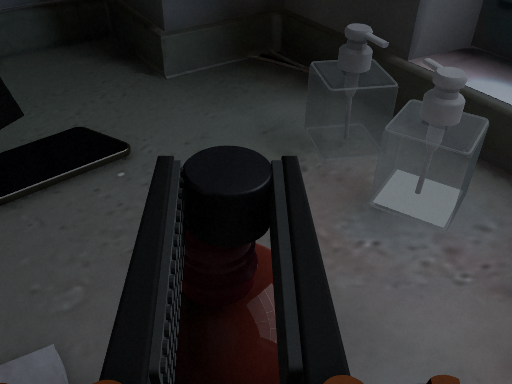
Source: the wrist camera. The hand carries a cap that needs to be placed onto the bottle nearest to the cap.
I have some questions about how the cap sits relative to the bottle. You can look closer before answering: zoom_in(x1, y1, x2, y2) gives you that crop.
zoom_in(130, 100, 330, 300)
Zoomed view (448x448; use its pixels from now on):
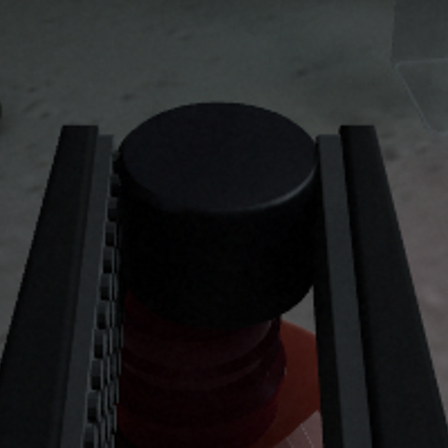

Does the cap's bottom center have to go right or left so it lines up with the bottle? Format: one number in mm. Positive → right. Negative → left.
-4

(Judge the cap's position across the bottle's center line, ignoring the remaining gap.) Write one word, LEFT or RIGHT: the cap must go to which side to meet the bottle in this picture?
LEFT

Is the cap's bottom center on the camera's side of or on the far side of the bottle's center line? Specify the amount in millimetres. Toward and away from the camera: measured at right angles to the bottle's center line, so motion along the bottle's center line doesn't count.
Far side, 2 mm
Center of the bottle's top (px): (191, 289)
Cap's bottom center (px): (220, 266)
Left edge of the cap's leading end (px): (122, 268)
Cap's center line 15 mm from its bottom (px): (220, 174)
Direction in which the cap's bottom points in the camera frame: [-0.03, 0.81, 0.59]
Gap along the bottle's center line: 2 mm
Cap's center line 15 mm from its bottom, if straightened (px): (218, 175)
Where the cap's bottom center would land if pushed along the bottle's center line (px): (220, 279)
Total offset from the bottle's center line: 4 mm
